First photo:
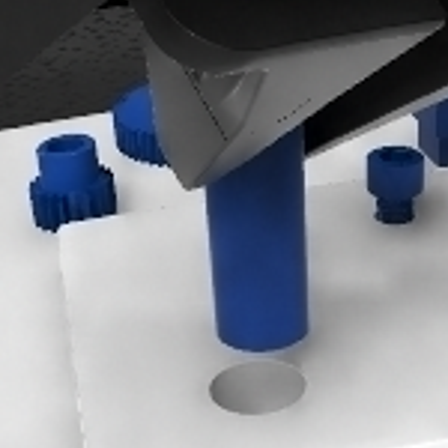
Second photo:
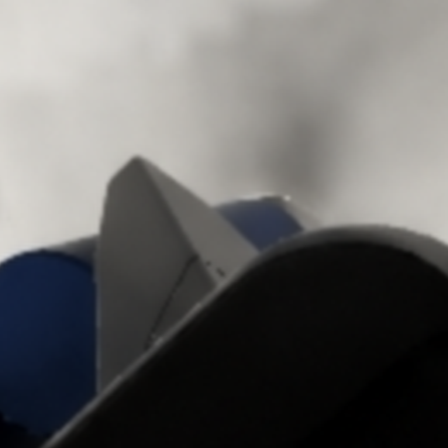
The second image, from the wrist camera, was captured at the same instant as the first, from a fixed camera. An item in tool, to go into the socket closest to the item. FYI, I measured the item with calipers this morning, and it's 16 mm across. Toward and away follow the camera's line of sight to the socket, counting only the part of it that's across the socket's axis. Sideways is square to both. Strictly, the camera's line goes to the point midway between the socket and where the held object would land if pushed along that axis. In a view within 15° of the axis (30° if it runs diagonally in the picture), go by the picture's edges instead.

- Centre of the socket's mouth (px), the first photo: [257, 385]
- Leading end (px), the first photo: [263, 331]
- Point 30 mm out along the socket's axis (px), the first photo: [246, 231]
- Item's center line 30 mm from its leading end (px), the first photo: [253, 165]
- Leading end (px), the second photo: [251, 270]
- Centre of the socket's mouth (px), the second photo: [270, 266]
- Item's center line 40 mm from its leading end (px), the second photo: [93, 327]
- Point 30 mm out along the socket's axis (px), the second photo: [171, 324]
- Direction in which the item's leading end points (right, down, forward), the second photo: [0.36, -0.11, 0.93]
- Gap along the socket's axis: 10 mm
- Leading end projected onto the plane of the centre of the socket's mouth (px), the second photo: [281, 253]
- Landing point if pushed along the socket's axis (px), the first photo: [266, 380]
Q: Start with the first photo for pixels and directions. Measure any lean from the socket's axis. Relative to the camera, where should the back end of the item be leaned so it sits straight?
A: Toward the camera
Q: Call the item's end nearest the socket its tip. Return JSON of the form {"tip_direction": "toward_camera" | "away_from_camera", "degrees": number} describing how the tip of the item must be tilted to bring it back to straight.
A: {"tip_direction": "away_from_camera", "degrees": 4}
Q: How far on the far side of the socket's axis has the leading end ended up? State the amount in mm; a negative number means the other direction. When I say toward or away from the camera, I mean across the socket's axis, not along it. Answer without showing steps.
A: 1
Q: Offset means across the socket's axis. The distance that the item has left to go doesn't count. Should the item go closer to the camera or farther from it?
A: Closer
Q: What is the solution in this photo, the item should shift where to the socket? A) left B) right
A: A
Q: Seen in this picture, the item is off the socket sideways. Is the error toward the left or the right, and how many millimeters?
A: Toward the right, 2 mm
